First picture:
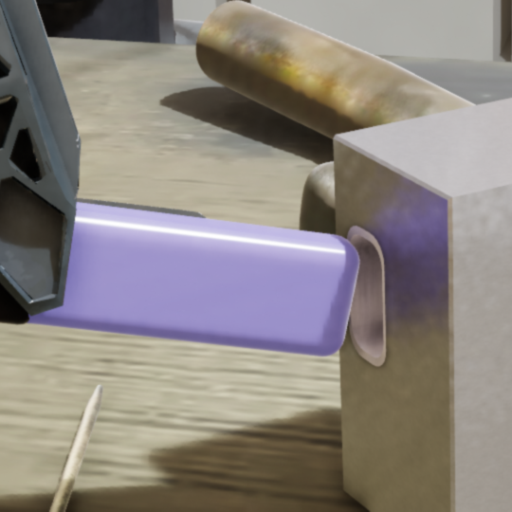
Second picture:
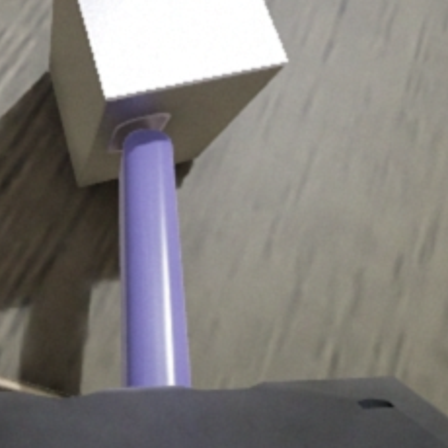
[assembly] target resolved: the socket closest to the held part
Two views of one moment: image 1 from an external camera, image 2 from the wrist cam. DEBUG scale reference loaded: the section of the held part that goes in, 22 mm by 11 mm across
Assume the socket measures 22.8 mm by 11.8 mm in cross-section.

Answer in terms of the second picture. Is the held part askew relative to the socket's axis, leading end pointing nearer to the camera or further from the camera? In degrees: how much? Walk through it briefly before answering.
If it were straight, the held part would be seen about 77° from end-on
It's seen about 59° from end-on
Its rear end leans 77 - 59 = 18° nearer to the camera, so its leading end points further from the camera
Final answer: Further, 18 degrees
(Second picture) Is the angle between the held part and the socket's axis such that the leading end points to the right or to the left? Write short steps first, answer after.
Leading end at [143, 148]
30 mm back along its center line: [149, 275]
If it were straight, that would be at [181, 277]
The difference has a component of 29.5 px to the left
At about 4.76 px/mm, that's 29.5 / 4.76 = 6.2 mm
Its rear end leans asin(6.2 / 30) = 12° that way, so its leading end points to the right
Final answer: Right
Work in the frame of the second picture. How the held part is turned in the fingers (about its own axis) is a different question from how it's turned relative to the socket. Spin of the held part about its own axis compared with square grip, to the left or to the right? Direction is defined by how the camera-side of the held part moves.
Right
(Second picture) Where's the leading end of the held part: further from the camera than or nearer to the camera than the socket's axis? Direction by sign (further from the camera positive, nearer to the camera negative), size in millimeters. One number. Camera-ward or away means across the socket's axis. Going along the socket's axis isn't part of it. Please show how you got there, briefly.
The second picture: leading end at [143, 148], socket at [136, 134]
The first picture: leading end at [349, 298], socket at [366, 296]
Let g be the gap along the axis, d the offset away from the second picture's camera, and s the offset to the right in the second picture
s ≈ 0.7 mm
In the second picture it looks 3.6 mm out along the axis: 0.97 g + 0.26 d = 3.6
In the first picture it looks -0.4 mm across the axis (down is positive): 0.98 d + 0.2 s = -0.4
Solving: g = 3.9 mm, d = -0.6 mm
Final answer: -0.6
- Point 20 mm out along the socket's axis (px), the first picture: [269, 319]
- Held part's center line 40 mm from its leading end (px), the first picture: [135, 272]
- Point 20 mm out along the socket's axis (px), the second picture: [160, 216]
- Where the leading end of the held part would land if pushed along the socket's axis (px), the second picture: [139, 133]
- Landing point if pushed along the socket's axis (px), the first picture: [367, 293]
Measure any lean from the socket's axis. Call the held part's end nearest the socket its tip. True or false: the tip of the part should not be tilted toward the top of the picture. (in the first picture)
False
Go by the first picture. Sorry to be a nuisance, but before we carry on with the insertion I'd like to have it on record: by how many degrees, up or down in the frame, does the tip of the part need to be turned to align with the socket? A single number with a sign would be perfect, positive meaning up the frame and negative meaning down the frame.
+20°
